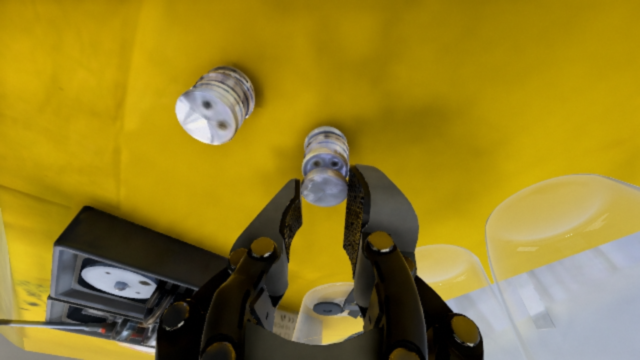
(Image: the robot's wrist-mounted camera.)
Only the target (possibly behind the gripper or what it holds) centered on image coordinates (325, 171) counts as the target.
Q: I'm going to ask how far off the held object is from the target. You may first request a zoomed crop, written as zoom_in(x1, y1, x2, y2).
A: zoom_in(290, 120, 400, 230)
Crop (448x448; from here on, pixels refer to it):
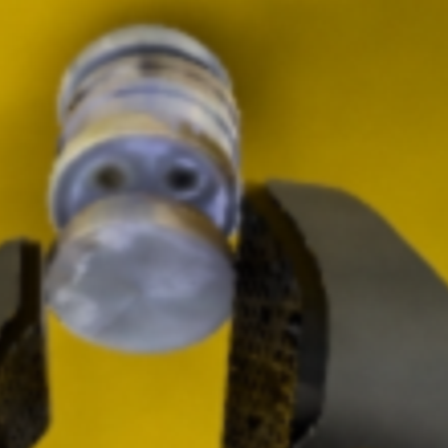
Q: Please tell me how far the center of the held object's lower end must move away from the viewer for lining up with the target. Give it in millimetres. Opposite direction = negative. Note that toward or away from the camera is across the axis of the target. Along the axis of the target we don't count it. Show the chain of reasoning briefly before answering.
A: Leading end at (143, 257), target at (145, 210)
Gap along the axis ≈ 2.9 mm
Pushed straight on, it lands at (143, 243)
Its miss has a component of 32.8 px away from the viewer
Scale that way ≈ 5.61 px/mm
Offset = 32.8 / 5.61 = 5.8 mm
=> -5.8
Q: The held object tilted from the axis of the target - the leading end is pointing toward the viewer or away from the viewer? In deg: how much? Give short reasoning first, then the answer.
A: If it were straight, the held object would be seen about 43° from end-on
It's seen about 44° from end-on
Its tail end leans 44 - 43 = 1° away from the viewer, so its leading end points toward the viewer
=> Toward, 1°
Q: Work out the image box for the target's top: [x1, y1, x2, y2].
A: [47, 130, 242, 280]
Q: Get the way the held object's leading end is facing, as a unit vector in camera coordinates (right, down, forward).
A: [0.05, -0.69, 0.72]
